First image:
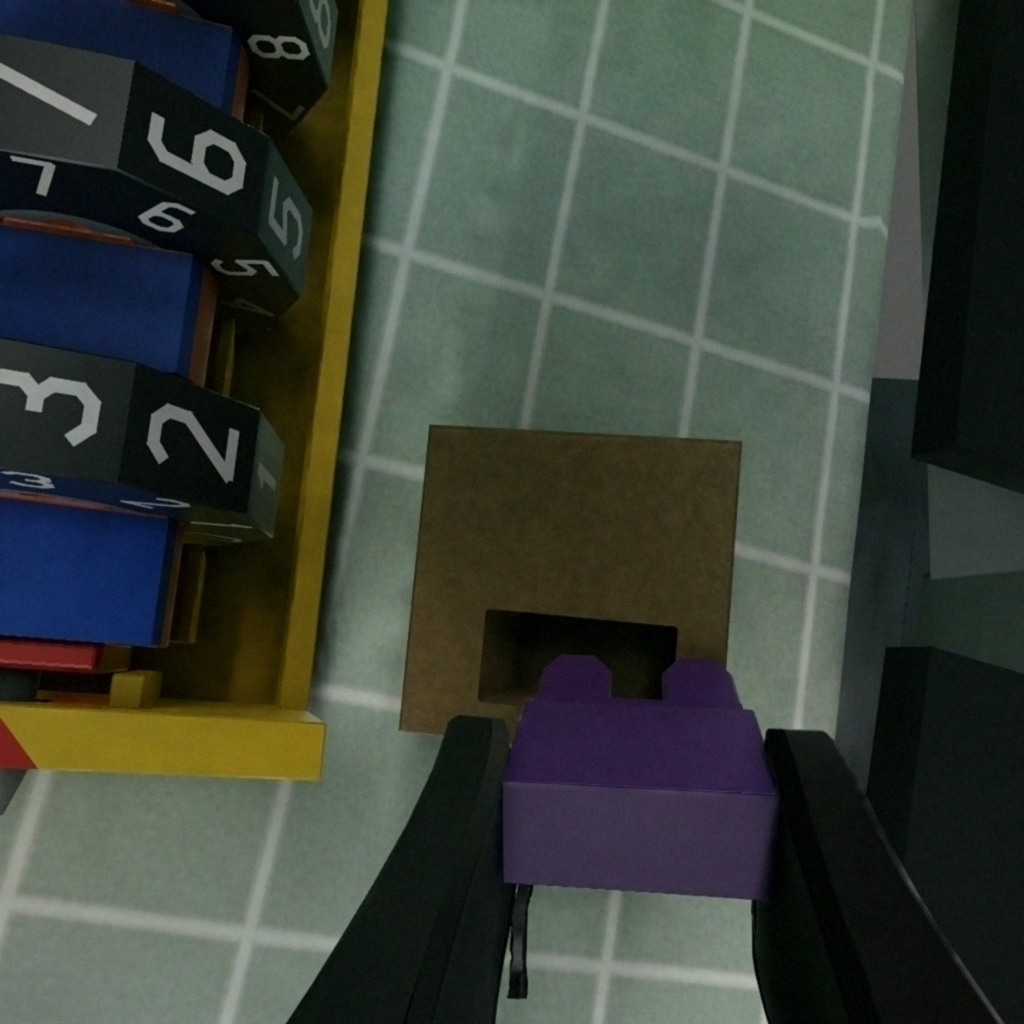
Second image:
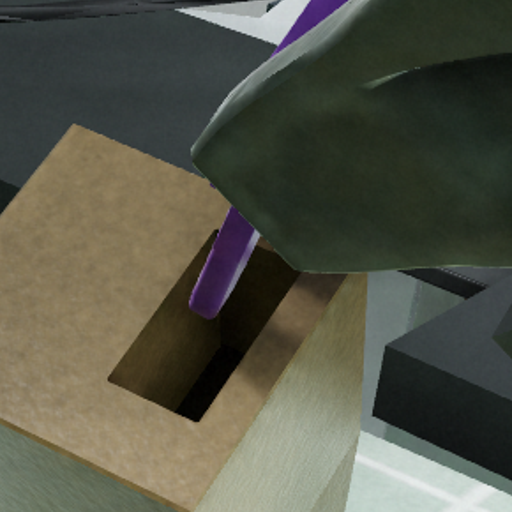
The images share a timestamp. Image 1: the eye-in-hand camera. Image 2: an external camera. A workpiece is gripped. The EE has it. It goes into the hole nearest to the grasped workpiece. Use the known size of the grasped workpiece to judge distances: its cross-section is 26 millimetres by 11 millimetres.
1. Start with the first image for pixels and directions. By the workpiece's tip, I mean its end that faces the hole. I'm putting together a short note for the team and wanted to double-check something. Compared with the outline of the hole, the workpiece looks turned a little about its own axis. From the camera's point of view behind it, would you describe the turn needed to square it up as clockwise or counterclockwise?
Clockwise

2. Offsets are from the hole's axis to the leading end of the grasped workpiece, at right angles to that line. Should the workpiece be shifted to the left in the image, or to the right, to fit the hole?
It should be shifted to the left.

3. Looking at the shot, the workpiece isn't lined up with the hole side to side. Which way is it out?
Right

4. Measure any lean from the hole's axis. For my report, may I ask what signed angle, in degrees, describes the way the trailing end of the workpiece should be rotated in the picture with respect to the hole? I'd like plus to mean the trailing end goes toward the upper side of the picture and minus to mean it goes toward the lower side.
+16°

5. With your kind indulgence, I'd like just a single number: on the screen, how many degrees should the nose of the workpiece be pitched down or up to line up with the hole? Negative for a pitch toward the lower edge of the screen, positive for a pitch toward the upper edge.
-16°

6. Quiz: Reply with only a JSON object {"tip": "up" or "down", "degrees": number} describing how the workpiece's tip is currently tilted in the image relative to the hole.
{"tip": "up", "degrees": 16}

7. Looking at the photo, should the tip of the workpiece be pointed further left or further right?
It should be pointed further right.

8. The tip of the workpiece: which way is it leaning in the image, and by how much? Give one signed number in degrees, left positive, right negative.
4°
